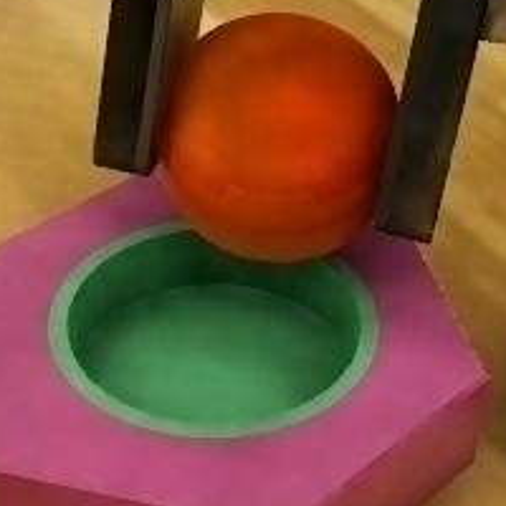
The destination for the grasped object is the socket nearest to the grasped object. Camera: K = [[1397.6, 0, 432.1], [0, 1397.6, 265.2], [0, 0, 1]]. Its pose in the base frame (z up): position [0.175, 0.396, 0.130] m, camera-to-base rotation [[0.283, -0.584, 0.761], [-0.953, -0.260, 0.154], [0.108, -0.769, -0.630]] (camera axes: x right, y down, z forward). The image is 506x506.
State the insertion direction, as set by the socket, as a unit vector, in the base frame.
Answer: [0.00, 0.00, -1.00]
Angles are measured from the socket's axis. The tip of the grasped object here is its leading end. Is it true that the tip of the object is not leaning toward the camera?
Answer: Yes
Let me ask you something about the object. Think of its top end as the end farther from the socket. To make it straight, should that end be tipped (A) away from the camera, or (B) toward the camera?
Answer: A
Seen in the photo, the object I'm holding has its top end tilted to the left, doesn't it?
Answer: Yes
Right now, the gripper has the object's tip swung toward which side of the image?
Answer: Right
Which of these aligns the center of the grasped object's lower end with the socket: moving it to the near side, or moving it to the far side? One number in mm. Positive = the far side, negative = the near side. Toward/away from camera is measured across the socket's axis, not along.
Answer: -18.3
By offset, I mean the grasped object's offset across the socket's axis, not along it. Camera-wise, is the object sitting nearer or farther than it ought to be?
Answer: farther
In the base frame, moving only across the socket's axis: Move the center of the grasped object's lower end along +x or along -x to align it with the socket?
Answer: -x
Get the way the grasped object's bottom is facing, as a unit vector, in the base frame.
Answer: [0.42, 0.12, -0.90]
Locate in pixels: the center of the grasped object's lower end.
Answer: (280, 158)
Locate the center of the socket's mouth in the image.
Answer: (216, 318)
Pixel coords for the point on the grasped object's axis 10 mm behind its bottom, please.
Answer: (279, 118)
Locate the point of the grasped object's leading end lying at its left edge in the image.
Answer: (162, 156)
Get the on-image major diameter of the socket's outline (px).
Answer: 294 px
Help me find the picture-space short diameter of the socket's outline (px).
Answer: 194 px
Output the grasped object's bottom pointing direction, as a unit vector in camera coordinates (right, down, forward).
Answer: [-0.09, 0.41, 0.91]
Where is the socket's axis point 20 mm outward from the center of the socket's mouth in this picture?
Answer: (218, 186)
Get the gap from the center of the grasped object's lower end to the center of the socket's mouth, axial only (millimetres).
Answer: 11.1 mm
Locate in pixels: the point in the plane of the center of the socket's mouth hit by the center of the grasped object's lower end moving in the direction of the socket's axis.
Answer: (277, 227)
